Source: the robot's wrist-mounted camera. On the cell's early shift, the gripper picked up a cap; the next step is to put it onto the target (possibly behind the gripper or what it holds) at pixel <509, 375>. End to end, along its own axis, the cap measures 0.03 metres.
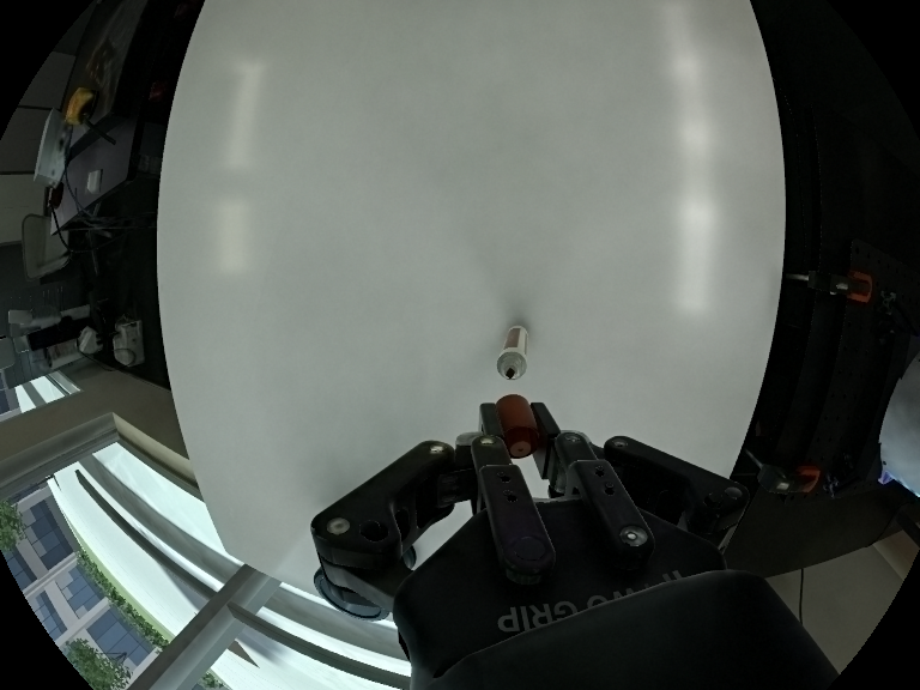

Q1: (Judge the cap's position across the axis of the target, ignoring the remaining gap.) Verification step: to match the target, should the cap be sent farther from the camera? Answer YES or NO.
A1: NO
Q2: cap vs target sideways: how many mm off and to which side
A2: 3.9 mm, right
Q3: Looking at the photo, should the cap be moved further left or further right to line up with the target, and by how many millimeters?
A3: Further left, 3.9 mm
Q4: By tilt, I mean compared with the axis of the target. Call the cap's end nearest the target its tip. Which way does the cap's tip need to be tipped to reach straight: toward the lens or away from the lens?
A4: Away from the lens, by 9°.
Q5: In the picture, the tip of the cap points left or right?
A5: left
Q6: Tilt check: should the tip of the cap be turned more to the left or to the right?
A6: right
